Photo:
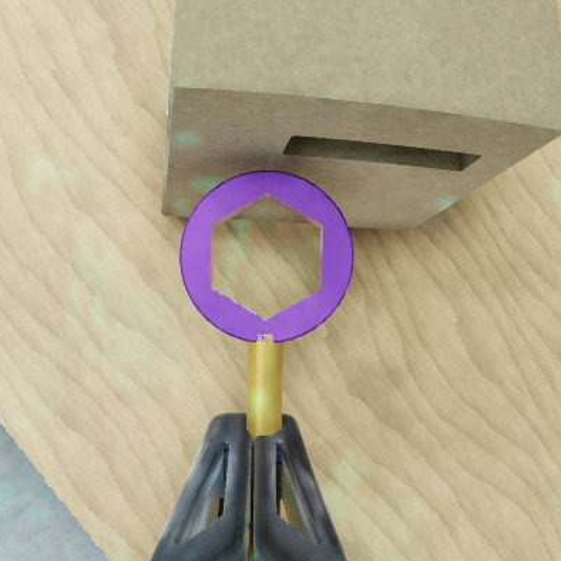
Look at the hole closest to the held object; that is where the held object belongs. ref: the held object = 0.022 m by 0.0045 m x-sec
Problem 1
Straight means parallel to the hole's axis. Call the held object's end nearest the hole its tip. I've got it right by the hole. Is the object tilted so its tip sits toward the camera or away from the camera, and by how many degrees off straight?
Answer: Tip toward the camera, 6.5°
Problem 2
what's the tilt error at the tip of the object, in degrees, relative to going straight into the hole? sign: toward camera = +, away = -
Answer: +6.5°
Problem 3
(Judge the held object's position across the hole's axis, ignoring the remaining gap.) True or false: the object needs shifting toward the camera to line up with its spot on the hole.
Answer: True
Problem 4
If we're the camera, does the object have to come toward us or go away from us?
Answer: toward us
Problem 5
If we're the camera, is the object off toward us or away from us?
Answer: away from us
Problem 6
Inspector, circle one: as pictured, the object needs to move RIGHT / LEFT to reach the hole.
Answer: Right
